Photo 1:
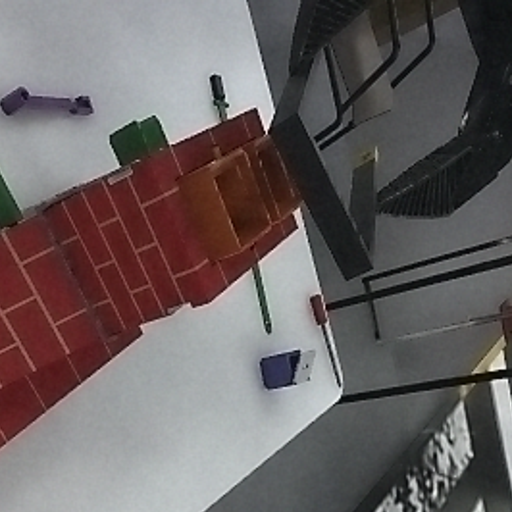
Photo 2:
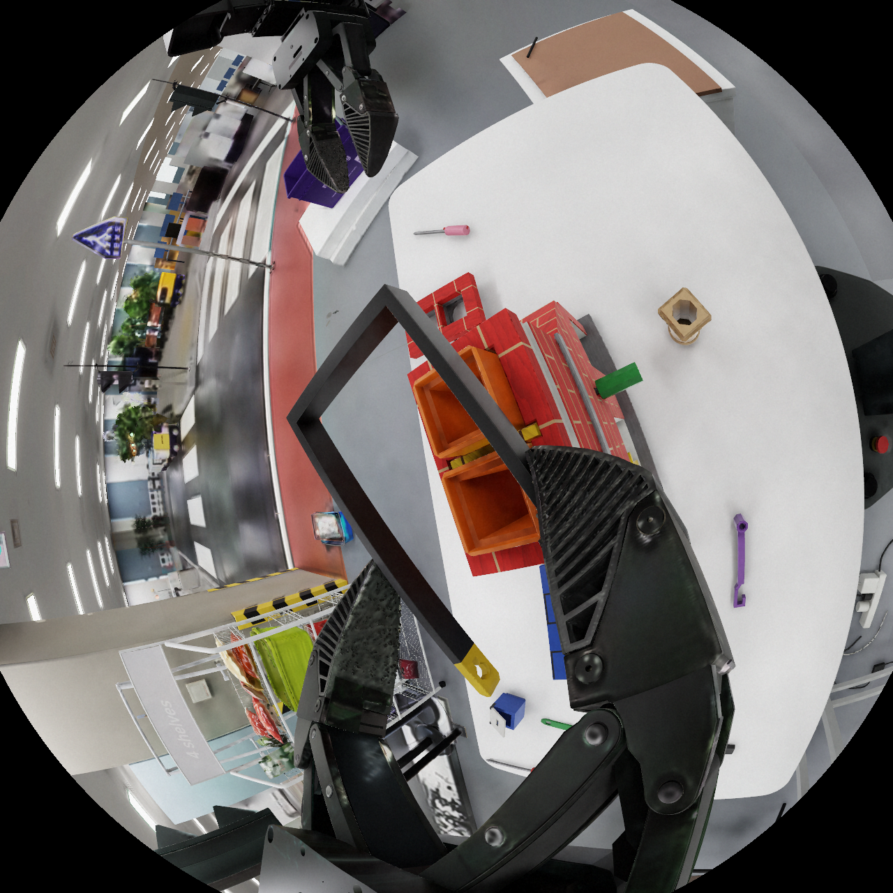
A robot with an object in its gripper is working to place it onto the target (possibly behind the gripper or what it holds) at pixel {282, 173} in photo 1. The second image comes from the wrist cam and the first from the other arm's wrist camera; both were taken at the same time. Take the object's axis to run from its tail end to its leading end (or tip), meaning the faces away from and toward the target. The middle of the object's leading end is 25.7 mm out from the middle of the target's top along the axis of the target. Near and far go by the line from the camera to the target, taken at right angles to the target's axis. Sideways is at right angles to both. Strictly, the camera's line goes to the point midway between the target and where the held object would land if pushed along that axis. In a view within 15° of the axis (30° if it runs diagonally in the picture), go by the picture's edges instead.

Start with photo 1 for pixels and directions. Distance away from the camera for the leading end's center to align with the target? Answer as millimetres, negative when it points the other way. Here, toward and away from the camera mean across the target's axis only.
1
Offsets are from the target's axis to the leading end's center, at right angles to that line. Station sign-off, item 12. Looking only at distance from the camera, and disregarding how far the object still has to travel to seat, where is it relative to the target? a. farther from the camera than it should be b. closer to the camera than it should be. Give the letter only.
b
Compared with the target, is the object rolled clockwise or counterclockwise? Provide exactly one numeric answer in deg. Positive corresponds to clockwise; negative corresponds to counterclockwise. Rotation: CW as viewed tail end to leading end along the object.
-13
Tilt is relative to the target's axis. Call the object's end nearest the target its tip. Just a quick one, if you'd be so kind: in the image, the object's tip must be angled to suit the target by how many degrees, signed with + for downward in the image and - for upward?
-7°
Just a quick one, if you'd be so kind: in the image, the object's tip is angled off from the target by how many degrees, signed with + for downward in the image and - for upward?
+7°
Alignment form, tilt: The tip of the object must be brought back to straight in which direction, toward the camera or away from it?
The tip must be brought back 11° away from the camera.
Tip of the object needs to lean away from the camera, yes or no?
Yes
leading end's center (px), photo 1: [321, 150]
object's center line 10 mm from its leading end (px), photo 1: [339, 139]
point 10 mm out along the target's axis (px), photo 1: [297, 166]
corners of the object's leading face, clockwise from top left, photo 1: [302, 41], [357, 162], [345, 282], [267, 131]
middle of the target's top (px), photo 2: [487, 505]
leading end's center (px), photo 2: [457, 515]
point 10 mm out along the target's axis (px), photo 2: [475, 510]
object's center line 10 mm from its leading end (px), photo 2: [445, 525]
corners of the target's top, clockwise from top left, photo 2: [438, 474], [512, 442], [545, 540], [465, 558]
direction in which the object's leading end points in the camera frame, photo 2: [0.46, -0.19, 0.87]
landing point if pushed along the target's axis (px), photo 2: [492, 502]
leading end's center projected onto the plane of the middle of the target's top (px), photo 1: [279, 168]
